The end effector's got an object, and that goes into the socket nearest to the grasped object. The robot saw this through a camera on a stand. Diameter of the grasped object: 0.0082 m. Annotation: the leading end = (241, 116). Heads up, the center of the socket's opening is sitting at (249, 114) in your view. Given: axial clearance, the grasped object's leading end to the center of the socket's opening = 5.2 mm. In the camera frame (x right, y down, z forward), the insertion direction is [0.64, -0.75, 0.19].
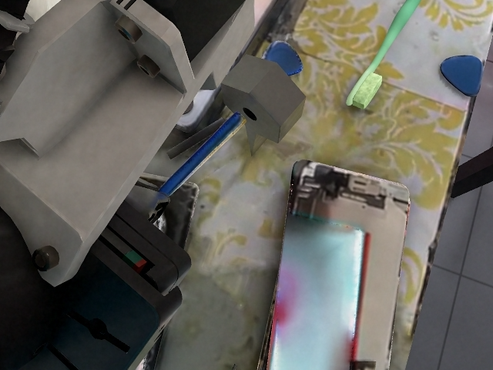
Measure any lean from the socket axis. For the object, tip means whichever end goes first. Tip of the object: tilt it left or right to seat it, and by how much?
Left by 3.4°

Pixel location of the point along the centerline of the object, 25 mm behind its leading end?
(208, 148)

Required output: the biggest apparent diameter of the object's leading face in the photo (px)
15

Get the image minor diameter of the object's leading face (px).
5

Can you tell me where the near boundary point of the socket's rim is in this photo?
(251, 111)

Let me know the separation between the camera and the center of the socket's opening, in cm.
22.5 cm

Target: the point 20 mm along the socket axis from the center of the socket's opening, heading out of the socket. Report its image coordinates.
(226, 140)

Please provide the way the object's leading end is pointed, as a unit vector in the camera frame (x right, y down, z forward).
[0.68, -0.70, 0.20]

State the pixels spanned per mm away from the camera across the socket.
0.6

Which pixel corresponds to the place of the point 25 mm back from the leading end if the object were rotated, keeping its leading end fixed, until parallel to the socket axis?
(210, 150)

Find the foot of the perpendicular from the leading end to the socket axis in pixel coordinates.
(243, 120)
